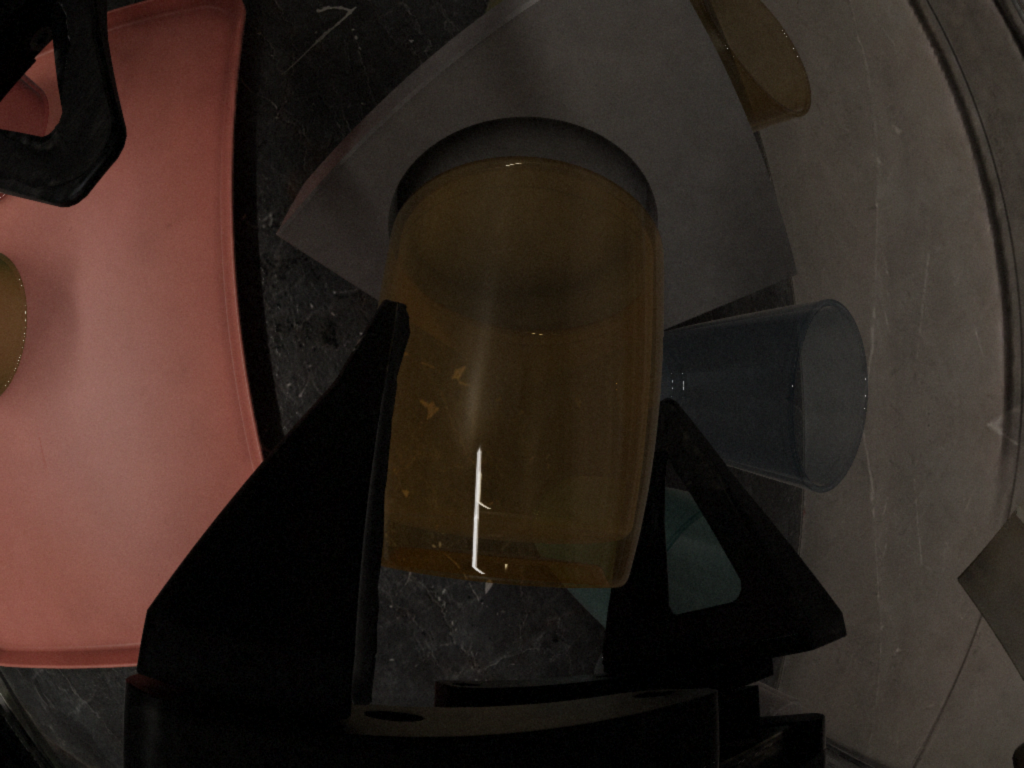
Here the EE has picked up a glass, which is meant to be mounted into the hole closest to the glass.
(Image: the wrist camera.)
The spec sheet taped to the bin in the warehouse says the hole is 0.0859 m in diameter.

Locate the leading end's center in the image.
(525, 263)
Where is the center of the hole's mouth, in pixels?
(523, 240)
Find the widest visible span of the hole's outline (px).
269 px
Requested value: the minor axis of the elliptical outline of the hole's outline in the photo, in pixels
207 px
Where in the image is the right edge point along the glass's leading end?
(659, 271)
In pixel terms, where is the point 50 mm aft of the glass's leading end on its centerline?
(512, 413)
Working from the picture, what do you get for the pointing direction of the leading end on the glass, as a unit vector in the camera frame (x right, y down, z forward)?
[0.08, -0.91, 0.41]
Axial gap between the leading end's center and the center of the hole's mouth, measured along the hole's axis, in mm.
7 mm
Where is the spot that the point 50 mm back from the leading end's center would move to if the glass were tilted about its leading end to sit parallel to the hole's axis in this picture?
(531, 403)
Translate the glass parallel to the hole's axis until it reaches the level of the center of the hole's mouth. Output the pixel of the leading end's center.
(525, 249)
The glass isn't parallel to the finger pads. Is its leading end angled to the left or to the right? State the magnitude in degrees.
Left, 1 degree
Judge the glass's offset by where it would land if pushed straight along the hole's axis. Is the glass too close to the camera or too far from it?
Too far
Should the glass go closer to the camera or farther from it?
Closer
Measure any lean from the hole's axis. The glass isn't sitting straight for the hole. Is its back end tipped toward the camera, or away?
Away
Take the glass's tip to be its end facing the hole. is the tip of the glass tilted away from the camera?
no
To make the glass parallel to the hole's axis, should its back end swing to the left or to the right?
Right
